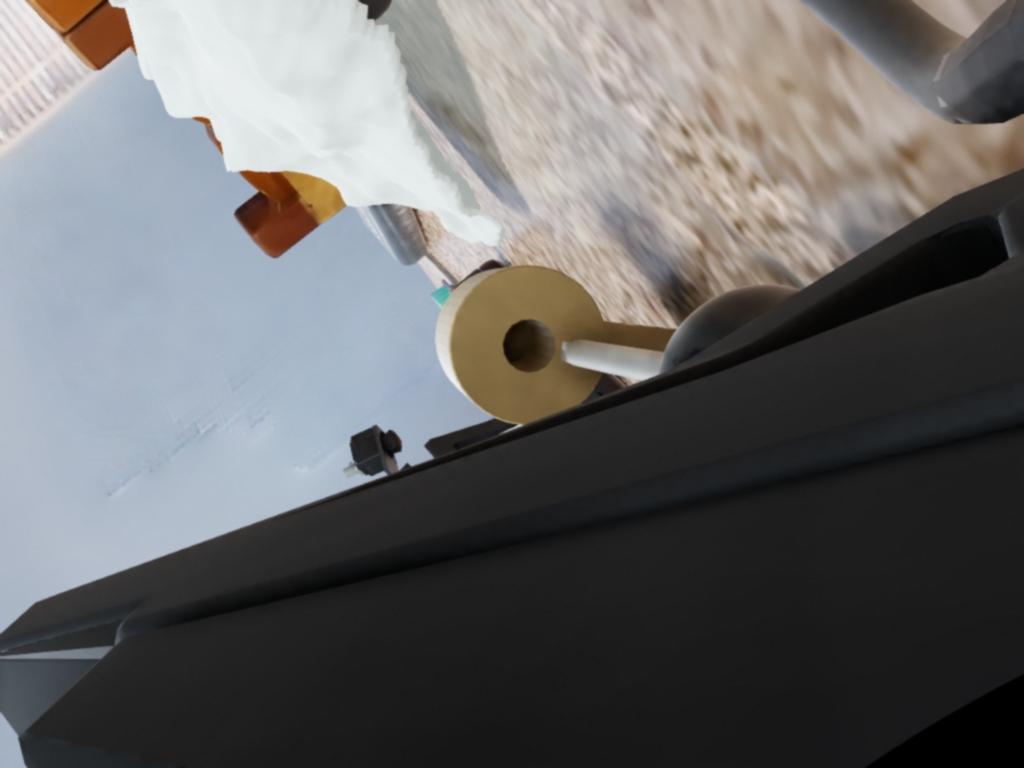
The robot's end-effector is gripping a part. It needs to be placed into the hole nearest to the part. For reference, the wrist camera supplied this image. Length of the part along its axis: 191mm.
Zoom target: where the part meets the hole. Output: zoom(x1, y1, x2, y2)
zoom(460, 280, 650, 470)
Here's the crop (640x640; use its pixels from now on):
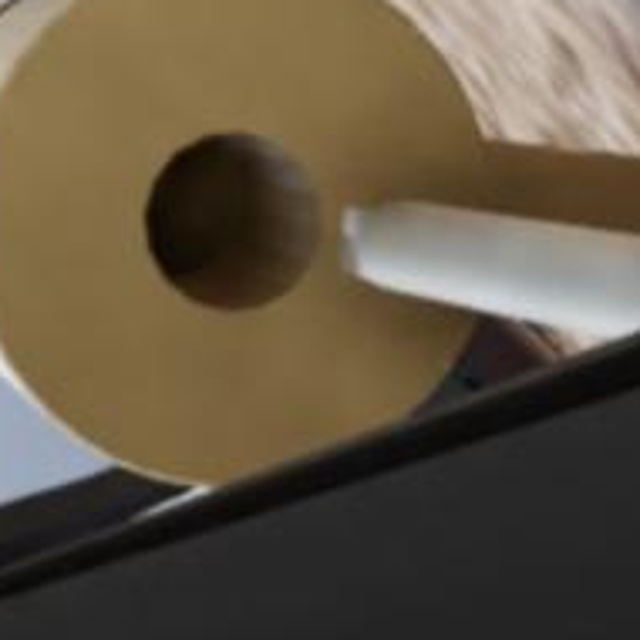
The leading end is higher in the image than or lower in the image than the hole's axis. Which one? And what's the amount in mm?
Lower, 0.8 mm
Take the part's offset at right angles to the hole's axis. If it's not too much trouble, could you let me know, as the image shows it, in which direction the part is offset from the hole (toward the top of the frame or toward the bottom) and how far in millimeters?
Toward the bottom of the frame, 0.8 mm
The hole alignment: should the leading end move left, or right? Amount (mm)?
Left, 6.6 mm
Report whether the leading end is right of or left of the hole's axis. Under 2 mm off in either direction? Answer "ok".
Right
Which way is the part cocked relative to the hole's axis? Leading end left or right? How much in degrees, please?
Left, 6.2°
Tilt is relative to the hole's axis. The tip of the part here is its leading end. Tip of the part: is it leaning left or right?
Left.
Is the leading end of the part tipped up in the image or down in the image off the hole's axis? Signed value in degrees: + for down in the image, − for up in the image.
0.1
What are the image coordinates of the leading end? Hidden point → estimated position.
(351, 236)
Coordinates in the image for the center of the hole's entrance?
(233, 221)
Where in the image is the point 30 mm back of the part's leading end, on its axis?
(518, 266)
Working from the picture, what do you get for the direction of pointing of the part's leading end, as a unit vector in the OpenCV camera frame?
[-0.24, -0.08, 0.97]
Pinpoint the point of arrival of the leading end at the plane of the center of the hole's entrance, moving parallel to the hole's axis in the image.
(345, 234)
